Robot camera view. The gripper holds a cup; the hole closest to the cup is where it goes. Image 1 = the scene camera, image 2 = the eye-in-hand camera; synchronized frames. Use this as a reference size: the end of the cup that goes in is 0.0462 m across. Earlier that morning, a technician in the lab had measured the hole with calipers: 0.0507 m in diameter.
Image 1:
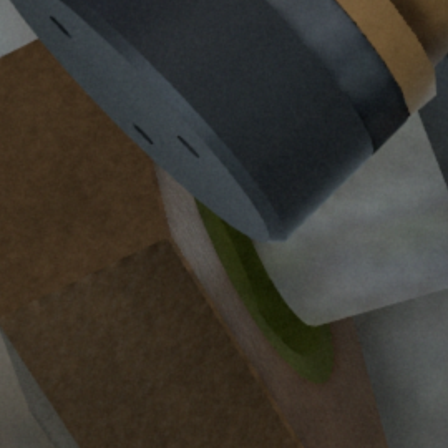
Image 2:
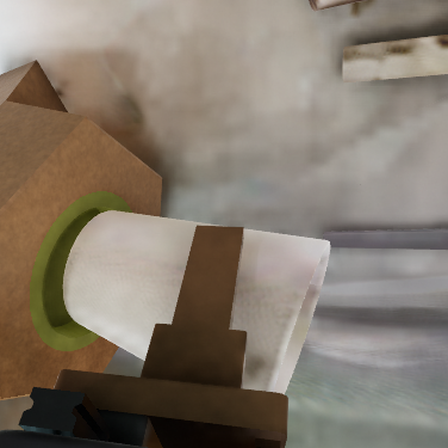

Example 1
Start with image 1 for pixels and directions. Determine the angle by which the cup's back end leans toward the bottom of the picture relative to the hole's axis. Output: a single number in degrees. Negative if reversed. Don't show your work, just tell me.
2
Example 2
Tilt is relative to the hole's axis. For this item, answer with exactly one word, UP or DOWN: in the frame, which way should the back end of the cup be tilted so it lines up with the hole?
UP
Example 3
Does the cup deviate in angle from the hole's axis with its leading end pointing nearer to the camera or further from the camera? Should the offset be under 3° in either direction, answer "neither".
neither
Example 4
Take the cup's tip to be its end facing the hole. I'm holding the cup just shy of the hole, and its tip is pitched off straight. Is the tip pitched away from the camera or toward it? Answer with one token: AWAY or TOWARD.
TOWARD
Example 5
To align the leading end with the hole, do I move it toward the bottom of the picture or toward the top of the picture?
Down
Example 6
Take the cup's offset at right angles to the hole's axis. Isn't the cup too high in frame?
Yes
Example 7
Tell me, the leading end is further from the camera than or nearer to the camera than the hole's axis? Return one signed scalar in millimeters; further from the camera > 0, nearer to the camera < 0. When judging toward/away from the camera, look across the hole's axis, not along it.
2.8
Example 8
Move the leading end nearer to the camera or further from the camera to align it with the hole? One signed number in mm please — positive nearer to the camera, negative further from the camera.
2.8
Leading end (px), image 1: (269, 221)
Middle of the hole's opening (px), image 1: (255, 235)
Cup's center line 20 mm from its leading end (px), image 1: (364, 180)
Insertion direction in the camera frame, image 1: [-0.88, 0.41, 0.25]
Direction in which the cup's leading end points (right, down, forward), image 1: [-0.90, 0.38, 0.21]
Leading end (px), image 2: (101, 268)
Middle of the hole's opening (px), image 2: (92, 274)
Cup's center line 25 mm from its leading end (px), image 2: (159, 288)
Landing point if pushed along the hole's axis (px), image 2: (94, 266)
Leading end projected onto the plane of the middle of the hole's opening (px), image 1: (256, 227)
